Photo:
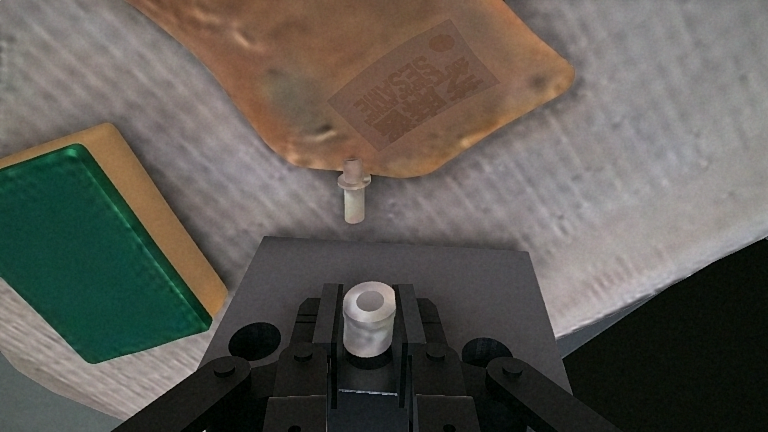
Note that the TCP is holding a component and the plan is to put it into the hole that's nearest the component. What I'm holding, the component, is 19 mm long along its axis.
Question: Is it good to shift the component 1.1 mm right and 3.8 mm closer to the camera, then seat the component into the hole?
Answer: No. That move goes the wrong way. Tilt the component's tail end 3° left, pivoting on its leading end. Move the component 1.1 mm right and 3.8 mm farther from the camera. Then push it straight in.
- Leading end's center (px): (366, 340)
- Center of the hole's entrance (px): (369, 348)
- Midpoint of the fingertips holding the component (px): (367, 318)
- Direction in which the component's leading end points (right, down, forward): [-0.07, 0.83, 0.55]
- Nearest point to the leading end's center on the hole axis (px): (369, 332)
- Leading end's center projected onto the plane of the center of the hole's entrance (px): (366, 357)
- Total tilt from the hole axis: 3°
